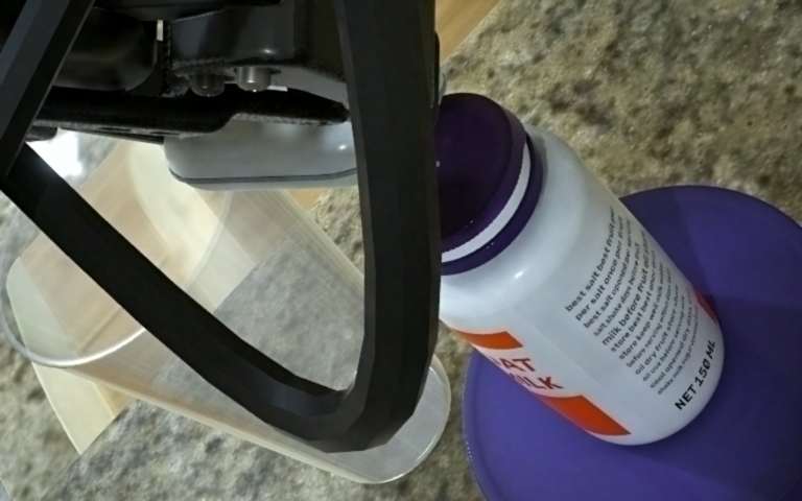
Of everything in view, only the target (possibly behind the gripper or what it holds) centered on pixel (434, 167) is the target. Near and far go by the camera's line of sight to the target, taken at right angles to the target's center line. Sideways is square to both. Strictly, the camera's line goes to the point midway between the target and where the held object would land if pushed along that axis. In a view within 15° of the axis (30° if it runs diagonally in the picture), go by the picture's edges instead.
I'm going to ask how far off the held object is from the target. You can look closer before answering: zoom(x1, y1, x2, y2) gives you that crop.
zoom(180, 0, 630, 450)
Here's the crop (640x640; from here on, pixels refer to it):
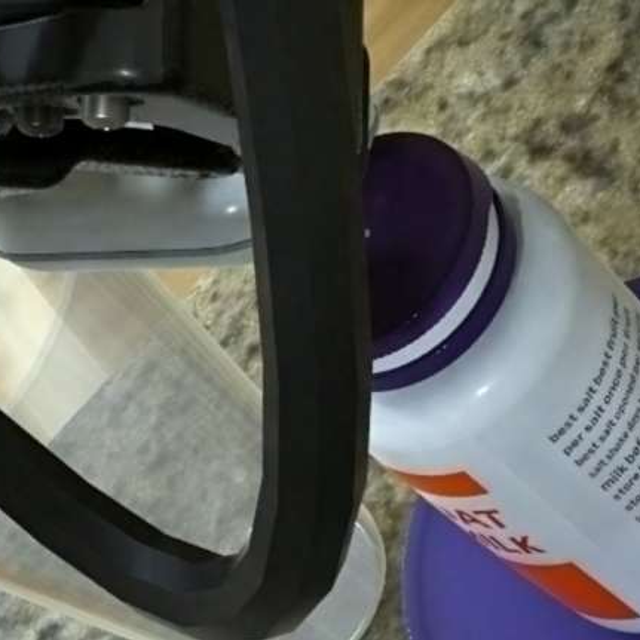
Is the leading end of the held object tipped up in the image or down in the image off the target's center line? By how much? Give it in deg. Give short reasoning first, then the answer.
Leading end at (194, 212)
10 mm back along its center line: (173, 157)
If it were straight, that would be at (156, 179)
The difference has a component of 27.3 px up in the image
At about 6.6 px/mm, that's 27.3 / 6.6 = 4.1 mm
Its rear end leans asin(4.1 / 10) = 24° that way, so its leading end points down in the image
=> 24° down
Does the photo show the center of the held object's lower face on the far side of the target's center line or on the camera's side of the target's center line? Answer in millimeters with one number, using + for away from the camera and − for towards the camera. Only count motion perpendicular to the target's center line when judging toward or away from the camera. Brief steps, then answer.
Leading end at (194, 212), target at (362, 237)
Gap along the axis ≈ 12.5 mm
Pushed straight on, it lands at (240, 252)
Its miss has a component of 80.6 px away from the camera
Scale that way ≈ 4.38 px/mm
Offset = 80.6 / 4.38 = 18.4 mm
=> 18.4
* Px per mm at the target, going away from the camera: 4.6
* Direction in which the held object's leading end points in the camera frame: [0.30, 0.80, 0.52]
